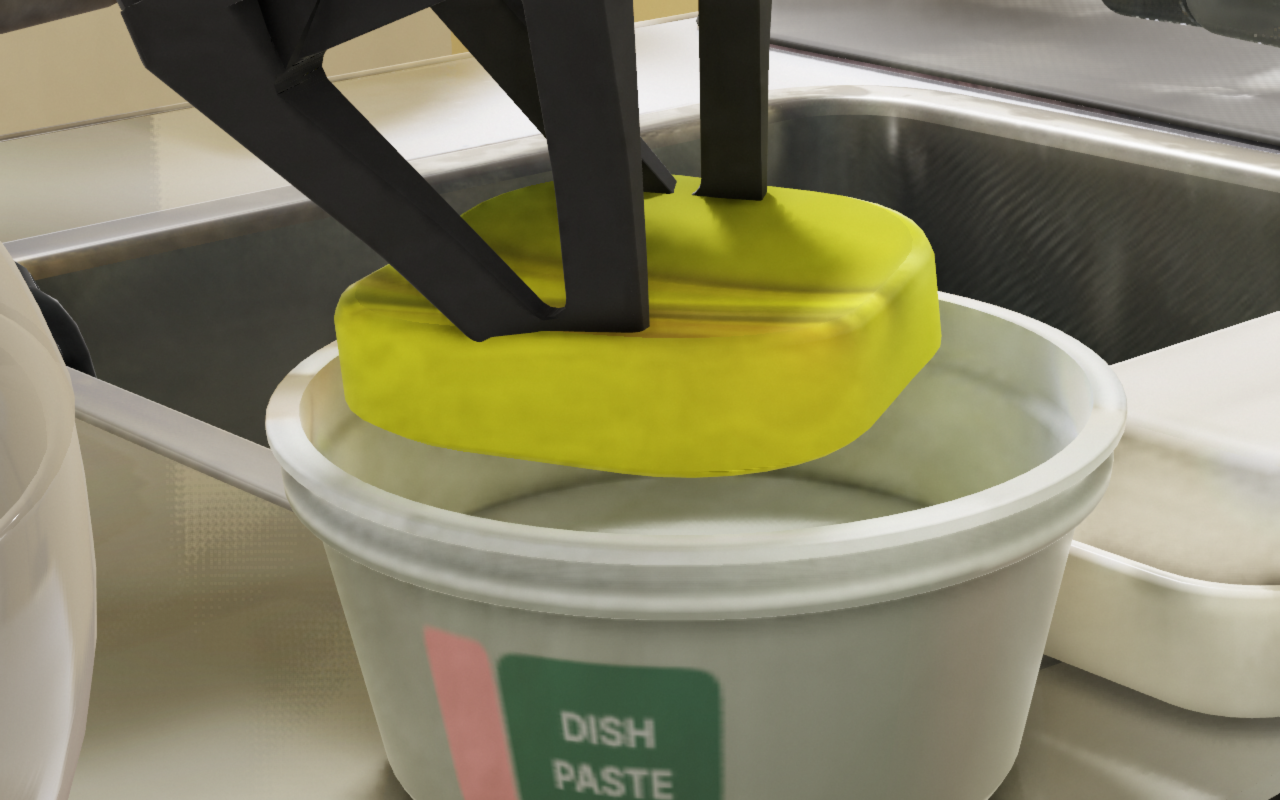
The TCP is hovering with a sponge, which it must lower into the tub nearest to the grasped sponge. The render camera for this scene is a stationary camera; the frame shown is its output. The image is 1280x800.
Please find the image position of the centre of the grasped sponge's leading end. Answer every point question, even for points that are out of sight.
[655, 378]
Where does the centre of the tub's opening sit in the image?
[696, 392]
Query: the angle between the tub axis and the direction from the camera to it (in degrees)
72 degrees
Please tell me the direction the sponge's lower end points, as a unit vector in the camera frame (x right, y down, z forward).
[0.03, 0.94, 0.33]
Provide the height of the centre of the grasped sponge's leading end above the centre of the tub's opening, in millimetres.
2.4 mm
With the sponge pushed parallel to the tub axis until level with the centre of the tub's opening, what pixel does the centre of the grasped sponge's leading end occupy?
[655, 392]
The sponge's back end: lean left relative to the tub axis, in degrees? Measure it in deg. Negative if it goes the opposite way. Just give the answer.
1
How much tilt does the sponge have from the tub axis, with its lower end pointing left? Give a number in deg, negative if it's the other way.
-1
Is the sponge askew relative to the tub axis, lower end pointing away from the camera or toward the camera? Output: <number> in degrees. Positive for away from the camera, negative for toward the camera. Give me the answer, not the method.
1
